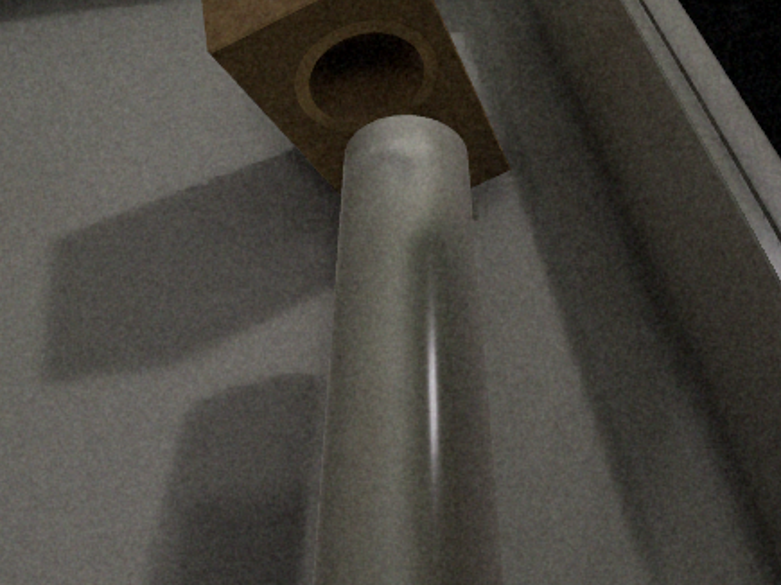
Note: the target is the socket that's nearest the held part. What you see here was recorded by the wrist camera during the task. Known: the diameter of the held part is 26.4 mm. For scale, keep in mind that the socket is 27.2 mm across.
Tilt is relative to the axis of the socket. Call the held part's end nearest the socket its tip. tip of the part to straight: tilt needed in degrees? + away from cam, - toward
-4°
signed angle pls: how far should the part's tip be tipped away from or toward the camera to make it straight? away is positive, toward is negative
-4°
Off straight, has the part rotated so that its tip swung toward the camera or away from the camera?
Away from the camera
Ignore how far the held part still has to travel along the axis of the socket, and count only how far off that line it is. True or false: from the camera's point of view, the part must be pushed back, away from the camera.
False
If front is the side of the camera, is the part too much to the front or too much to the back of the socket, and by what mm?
Too much to the back, 2.7 mm.
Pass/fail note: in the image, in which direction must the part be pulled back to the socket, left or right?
Left
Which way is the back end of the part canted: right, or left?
It's canted left.
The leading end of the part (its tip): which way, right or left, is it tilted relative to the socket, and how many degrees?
Right, 13°
